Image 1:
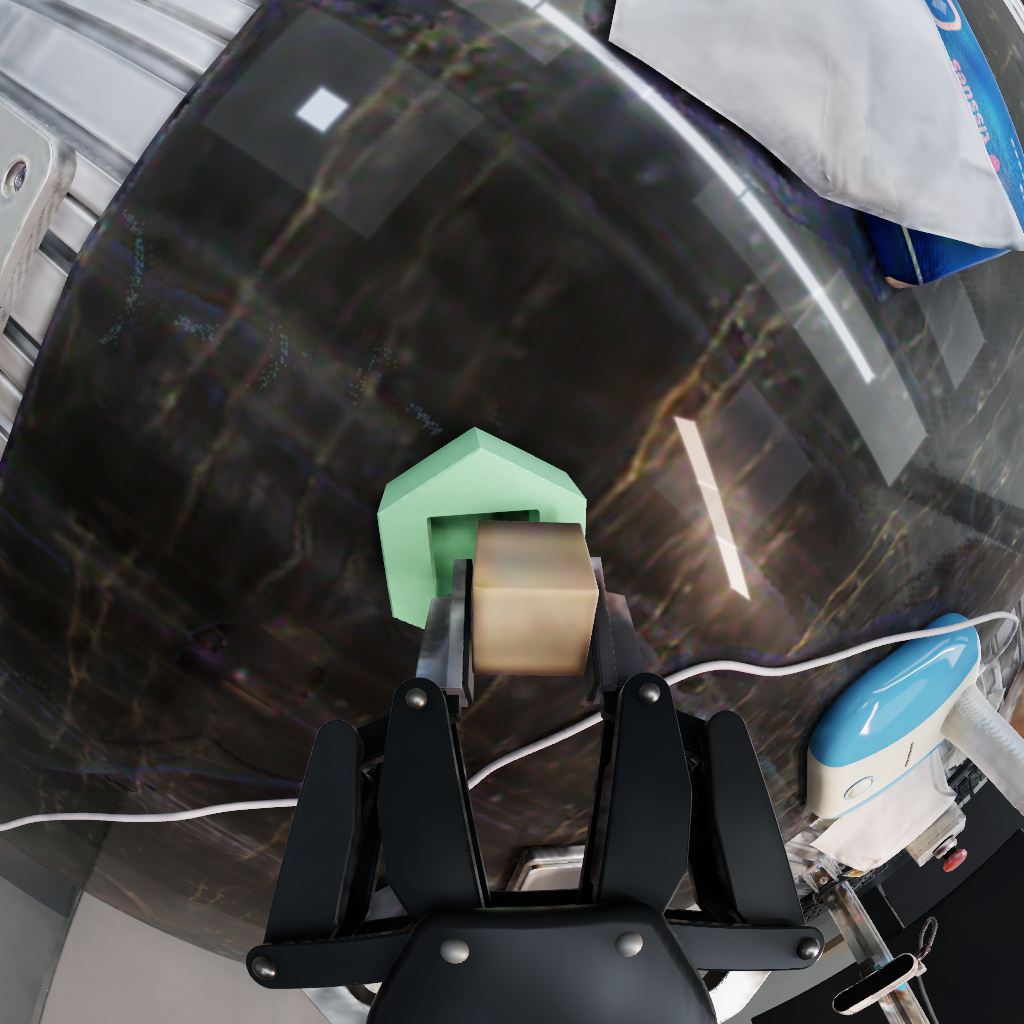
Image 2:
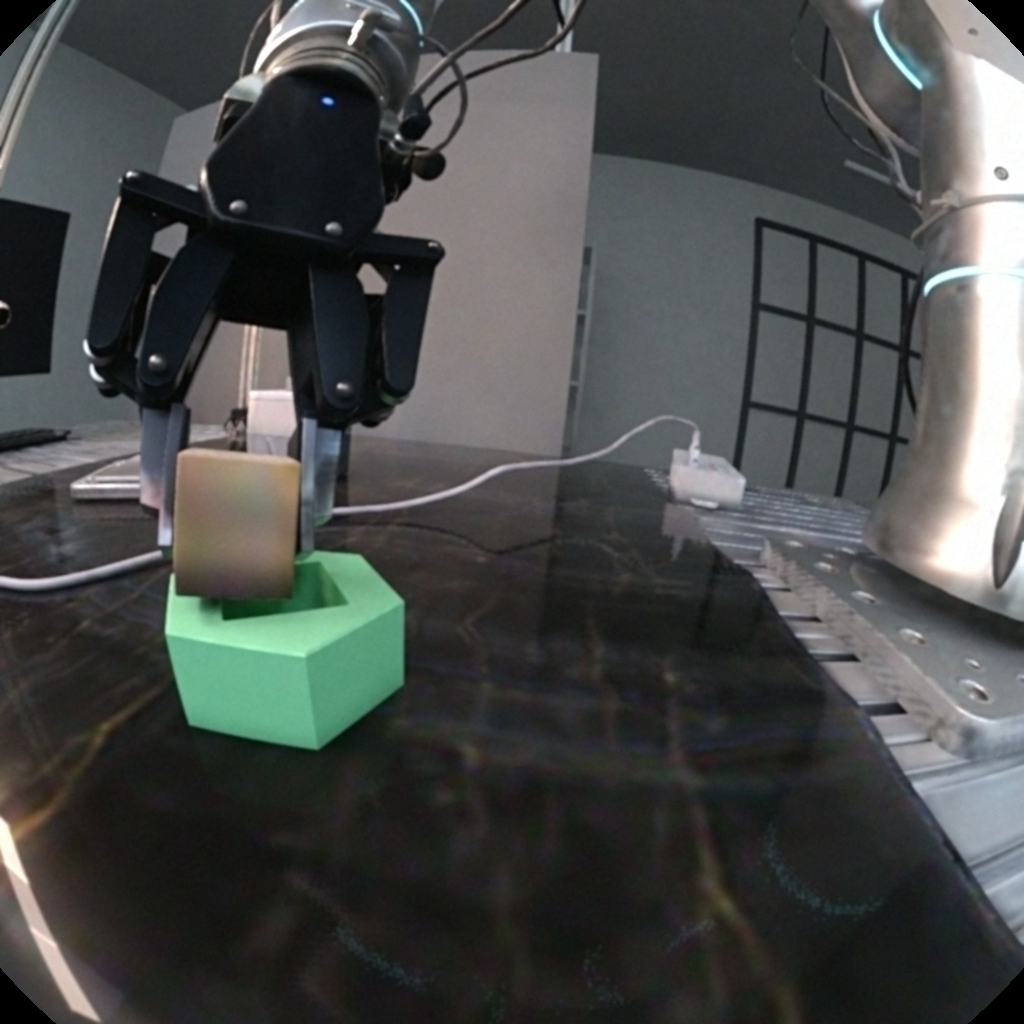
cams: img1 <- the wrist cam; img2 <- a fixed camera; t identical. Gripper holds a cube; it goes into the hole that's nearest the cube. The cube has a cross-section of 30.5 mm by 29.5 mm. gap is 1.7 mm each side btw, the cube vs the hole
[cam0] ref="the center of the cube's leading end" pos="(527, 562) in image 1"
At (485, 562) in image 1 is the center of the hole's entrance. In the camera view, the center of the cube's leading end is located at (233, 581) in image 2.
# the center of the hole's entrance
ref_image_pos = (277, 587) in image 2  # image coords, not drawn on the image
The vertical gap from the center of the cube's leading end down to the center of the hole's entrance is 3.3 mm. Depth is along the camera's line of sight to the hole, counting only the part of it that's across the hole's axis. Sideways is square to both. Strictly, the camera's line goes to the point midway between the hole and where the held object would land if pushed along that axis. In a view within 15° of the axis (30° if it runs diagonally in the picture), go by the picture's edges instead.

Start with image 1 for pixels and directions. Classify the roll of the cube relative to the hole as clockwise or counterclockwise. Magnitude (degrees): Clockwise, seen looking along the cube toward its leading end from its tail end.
clockwise, 3.3 degrees
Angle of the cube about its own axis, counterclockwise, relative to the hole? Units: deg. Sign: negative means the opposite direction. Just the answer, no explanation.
-3.3
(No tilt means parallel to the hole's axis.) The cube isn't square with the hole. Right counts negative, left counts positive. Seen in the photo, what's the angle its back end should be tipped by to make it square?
-7.8°
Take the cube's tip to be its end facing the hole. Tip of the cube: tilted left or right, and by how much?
Right by 7.8°
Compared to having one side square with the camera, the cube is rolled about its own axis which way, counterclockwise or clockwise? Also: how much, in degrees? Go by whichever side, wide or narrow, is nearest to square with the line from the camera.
clockwise, 6.5 degrees
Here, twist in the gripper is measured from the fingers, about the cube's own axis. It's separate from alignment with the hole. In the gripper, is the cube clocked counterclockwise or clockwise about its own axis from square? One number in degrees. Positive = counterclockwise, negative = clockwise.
-3.0
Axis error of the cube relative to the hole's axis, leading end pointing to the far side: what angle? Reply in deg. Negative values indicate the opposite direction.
-4.2
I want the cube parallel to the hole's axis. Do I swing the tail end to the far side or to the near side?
near side
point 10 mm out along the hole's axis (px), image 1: (488, 577)
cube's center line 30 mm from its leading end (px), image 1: (531, 626)
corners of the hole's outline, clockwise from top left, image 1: (426, 517), (539, 509), (539, 601), (436, 610)
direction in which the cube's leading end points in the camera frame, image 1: [-0.01, -0.47, 0.88]
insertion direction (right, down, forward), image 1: [-0.13, -0.37, 0.92]
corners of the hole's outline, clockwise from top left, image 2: (216, 571), (320, 560), (350, 604), (222, 621)
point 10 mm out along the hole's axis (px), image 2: (274, 553)
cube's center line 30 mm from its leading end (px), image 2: (238, 469)
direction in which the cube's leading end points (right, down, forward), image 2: [-0.14, 0.99, 0.10]
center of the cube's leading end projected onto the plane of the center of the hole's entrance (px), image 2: (234, 592)
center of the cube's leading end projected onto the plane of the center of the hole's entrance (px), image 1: (525, 557)
